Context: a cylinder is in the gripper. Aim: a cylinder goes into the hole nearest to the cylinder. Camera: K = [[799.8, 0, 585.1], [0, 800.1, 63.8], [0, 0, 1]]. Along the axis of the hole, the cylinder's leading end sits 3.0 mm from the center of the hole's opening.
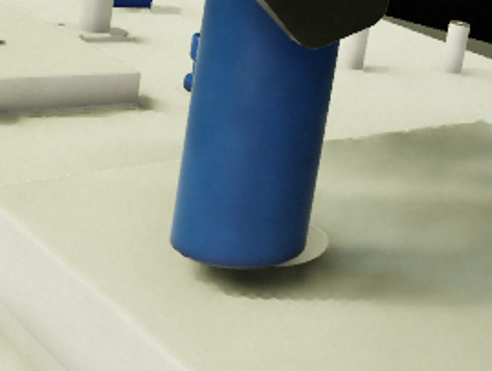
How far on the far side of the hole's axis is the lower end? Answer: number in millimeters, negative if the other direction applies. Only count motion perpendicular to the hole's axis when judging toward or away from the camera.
-8.8

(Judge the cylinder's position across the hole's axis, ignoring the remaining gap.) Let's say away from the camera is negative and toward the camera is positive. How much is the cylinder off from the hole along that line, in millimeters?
+8.8 mm

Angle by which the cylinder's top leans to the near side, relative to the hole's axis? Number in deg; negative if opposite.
-4
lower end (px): [239, 244]
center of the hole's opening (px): [264, 237]
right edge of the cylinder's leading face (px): [305, 248]
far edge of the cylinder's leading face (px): [243, 221]
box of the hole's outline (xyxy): [198, 212, 326, 265]
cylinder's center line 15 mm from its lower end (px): [257, 131]
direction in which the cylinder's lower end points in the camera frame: [-0.20, 0.97, 0.12]
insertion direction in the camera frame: [-0.21, 0.96, 0.18]
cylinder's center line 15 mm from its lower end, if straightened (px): [255, 133]
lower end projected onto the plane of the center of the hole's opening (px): [235, 266]
